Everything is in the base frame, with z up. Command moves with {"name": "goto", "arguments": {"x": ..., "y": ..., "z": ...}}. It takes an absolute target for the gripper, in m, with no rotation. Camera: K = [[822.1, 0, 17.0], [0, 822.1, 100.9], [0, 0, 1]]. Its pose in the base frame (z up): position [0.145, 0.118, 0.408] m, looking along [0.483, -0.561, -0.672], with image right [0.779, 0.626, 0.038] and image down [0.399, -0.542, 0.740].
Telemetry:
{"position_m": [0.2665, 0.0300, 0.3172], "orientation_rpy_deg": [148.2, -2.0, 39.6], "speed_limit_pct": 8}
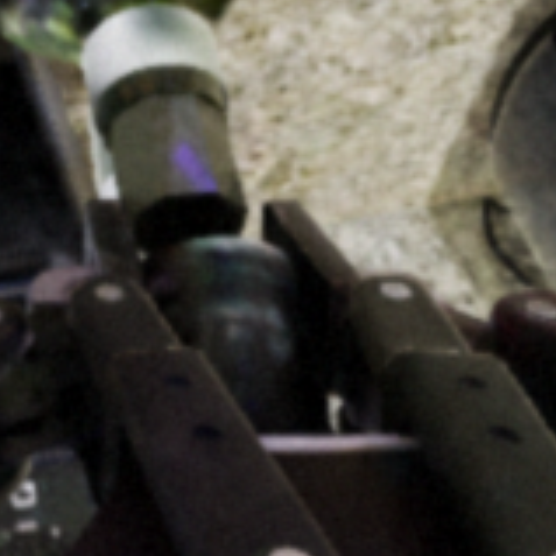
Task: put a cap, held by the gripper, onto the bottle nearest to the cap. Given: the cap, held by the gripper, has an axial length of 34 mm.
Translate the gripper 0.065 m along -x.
{"name": "goto", "arguments": {"x": 0.2015, "y": 0.0300, "z": 0.3172}}
